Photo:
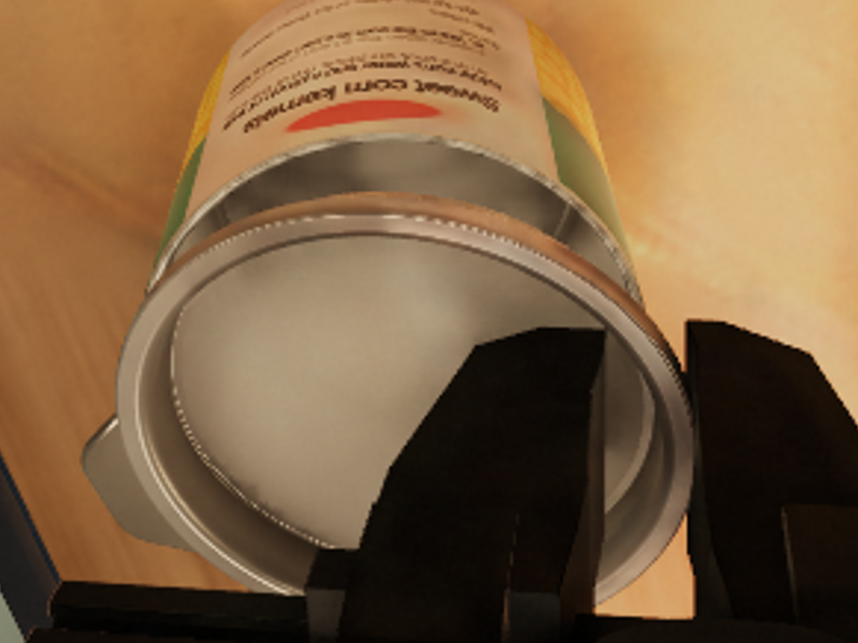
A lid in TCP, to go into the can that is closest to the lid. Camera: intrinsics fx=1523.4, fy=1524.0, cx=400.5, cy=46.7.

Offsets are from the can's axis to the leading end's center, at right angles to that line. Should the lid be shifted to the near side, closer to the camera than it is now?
No
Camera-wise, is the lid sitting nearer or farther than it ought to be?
nearer
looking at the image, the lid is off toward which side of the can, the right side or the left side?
the right side
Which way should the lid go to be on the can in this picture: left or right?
left
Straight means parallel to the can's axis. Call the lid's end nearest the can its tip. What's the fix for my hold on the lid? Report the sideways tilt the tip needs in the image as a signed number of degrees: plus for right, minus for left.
-8°
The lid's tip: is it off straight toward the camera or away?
Toward, by 9°.
